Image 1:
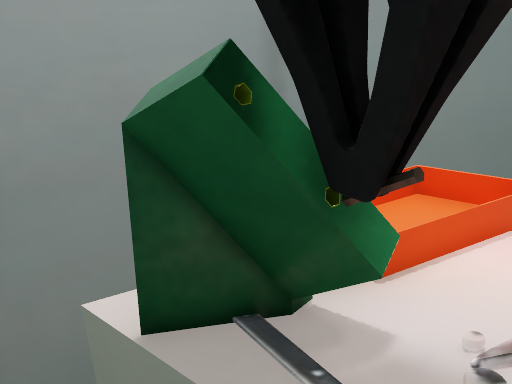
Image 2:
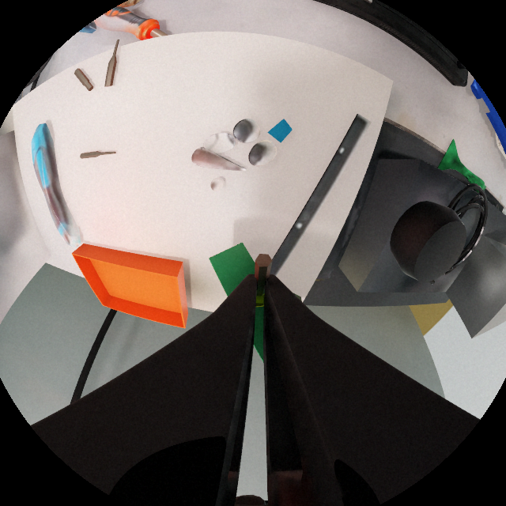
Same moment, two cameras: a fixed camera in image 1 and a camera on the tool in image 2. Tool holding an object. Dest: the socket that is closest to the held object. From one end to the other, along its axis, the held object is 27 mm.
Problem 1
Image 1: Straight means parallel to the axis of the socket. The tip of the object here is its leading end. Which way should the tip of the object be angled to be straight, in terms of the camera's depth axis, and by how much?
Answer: Toward the camera, 1.9°
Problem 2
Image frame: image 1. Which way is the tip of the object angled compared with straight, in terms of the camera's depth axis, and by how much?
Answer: Away from the camera, 1.9°
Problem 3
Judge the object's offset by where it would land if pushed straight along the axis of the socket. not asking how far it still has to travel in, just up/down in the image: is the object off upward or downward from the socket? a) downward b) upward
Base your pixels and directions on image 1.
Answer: a
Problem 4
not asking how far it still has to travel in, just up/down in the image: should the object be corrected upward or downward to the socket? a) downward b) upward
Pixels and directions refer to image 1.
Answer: b
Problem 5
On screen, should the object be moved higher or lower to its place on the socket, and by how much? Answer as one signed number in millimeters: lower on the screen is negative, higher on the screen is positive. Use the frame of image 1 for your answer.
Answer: +2.2 mm
